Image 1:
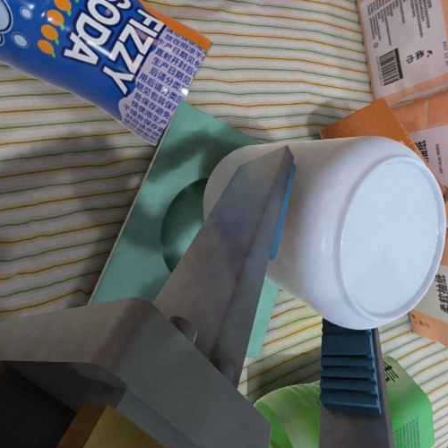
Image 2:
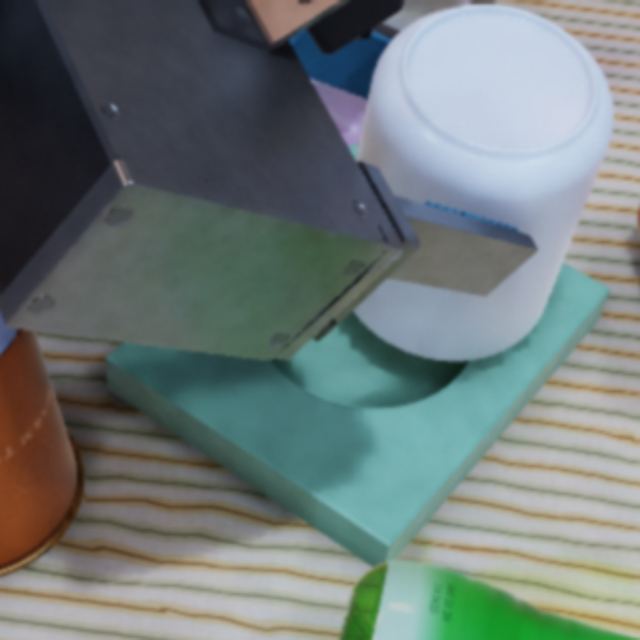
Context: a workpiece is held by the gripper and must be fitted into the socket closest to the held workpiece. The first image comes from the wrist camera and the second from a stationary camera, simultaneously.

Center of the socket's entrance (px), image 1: (219, 233)
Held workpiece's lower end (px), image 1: (256, 201)
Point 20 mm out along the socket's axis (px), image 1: (231, 237)
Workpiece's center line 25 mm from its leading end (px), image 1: (277, 207)
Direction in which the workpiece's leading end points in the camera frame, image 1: [-0.44, -0.06, 0.89]
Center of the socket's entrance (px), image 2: (366, 320)
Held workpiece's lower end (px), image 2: (443, 271)
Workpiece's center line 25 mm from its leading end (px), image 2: (456, 228)
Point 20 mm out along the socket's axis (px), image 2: (372, 281)
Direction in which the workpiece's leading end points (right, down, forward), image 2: [-0.11, 0.49, 0.87]
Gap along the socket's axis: 10.8 mm
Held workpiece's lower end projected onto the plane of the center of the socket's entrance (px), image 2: (439, 292)
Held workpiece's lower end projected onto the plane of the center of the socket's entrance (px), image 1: (248, 201)
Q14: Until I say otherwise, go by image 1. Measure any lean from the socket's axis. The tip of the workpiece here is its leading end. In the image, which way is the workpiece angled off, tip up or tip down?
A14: Tip up
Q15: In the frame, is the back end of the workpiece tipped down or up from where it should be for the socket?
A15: down
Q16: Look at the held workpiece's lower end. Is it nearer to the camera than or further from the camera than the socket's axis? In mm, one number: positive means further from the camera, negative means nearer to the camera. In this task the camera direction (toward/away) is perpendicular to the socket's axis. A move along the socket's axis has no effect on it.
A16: 17.3
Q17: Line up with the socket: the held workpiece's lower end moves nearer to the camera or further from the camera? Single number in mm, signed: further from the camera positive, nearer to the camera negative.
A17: -17.3
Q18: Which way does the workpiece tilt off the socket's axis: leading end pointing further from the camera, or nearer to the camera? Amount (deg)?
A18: 4° nearer
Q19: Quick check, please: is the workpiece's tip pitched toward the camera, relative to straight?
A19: Yes
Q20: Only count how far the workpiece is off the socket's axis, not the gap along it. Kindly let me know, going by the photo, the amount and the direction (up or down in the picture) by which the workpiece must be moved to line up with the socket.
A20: Down, 25.0 mm
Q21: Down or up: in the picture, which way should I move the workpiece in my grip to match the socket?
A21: down
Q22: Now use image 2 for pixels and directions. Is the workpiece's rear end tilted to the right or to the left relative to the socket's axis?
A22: Right
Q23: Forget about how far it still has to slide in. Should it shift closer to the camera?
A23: Yes
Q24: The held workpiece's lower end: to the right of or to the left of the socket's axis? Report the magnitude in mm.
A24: 23.5 mm right
